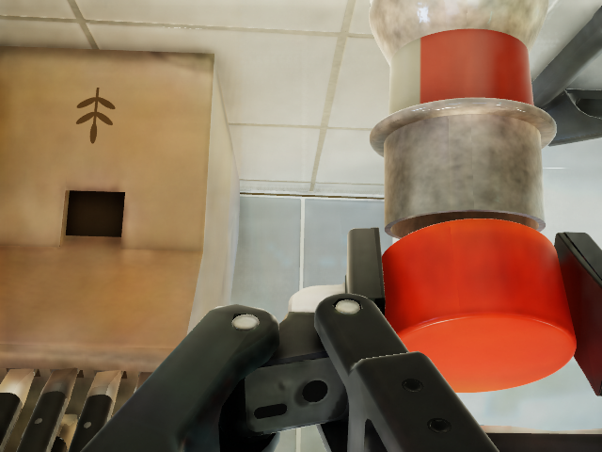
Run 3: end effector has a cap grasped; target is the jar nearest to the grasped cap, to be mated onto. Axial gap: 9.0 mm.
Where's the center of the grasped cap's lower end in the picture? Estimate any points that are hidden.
(464, 268)

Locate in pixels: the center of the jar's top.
(463, 229)

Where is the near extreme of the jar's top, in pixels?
(462, 209)

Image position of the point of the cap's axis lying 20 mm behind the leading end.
(474, 344)

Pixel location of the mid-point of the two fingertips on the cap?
(460, 261)

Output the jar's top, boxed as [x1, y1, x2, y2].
[384, 209, 545, 245]

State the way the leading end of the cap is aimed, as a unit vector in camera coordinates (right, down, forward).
[0.02, -0.82, 0.57]

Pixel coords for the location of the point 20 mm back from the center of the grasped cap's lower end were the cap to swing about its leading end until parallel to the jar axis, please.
(467, 352)

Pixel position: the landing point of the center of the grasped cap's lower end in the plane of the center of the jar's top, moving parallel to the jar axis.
(463, 231)

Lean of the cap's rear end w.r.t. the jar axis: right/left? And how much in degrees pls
right, 4.7°

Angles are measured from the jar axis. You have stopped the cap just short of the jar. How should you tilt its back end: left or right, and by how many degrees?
Left, 4.7°

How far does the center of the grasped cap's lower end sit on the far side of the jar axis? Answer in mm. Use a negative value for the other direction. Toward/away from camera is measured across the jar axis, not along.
3

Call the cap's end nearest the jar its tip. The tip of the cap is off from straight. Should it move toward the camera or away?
toward

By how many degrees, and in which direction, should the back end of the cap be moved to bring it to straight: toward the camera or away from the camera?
21.0°, away from the camera
